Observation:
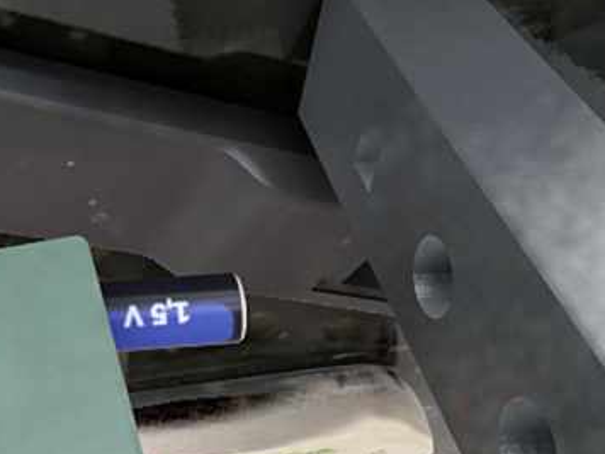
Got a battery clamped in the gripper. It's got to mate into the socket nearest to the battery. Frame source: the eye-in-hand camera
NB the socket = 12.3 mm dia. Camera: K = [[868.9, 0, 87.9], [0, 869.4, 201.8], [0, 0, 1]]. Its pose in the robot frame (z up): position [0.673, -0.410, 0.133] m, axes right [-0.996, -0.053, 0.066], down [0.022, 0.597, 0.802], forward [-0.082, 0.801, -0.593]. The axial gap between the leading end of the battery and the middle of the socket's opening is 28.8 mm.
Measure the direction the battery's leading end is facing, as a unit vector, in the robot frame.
[-1.00, -0.06, -0.01]
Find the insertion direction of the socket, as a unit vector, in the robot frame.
[-1.00, 0.00, 0.00]
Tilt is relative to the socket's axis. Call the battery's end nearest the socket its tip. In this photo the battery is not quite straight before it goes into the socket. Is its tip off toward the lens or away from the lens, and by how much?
Toward the lens, 3°
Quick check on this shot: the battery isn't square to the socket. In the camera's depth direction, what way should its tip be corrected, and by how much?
Away from the camera, 3°
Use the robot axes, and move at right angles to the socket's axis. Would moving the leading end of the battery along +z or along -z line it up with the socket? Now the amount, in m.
-z, 0.0024 m
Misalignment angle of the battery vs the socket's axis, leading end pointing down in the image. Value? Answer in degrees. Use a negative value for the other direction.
-2
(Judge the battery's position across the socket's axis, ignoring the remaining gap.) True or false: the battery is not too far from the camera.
False
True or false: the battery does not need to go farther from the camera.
True
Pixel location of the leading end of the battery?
(240, 307)
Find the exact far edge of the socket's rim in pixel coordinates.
(413, 278)
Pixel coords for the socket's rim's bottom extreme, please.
(435, 318)
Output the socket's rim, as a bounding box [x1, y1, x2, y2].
[413, 235, 452, 318]
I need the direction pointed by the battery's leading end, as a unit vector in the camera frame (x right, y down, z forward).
[1.00, -0.07, 0.04]
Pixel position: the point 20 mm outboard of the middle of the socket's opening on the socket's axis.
(300, 280)
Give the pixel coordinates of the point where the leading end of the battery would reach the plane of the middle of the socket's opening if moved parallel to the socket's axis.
(429, 300)
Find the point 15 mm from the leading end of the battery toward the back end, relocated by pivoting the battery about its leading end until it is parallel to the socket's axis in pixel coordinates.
(139, 310)
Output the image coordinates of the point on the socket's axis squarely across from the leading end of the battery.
(241, 282)
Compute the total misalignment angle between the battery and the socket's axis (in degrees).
4°
